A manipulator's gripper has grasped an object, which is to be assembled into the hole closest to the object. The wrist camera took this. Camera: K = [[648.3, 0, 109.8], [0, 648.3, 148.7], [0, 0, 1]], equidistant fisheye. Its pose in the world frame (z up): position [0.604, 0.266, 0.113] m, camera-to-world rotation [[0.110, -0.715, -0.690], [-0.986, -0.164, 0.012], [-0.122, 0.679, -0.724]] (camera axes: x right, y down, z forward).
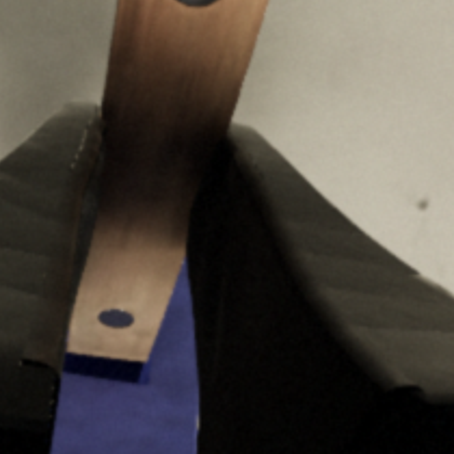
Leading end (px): (107, 343)
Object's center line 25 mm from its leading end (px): (122, 281)
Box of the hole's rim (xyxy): [40, 319, 153, 385]
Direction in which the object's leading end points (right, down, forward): [-0.12, 0.71, 0.69]
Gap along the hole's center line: 1.0 mm
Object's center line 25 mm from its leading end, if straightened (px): (121, 280)
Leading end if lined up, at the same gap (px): (99, 349)
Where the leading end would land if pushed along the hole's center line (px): (107, 345)
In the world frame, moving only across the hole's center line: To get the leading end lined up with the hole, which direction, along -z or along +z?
+z
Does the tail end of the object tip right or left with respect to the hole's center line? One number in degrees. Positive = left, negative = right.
-0.3
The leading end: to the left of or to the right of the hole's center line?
Right
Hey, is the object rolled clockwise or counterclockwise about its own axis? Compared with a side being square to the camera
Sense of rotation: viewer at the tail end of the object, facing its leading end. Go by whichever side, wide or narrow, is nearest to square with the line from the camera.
Counterclockwise
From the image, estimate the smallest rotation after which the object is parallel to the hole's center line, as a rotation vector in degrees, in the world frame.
[0, 0, 0]
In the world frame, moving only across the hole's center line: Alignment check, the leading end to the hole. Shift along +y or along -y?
+y
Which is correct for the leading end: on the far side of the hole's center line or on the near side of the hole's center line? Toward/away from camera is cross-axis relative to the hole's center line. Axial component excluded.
Far side
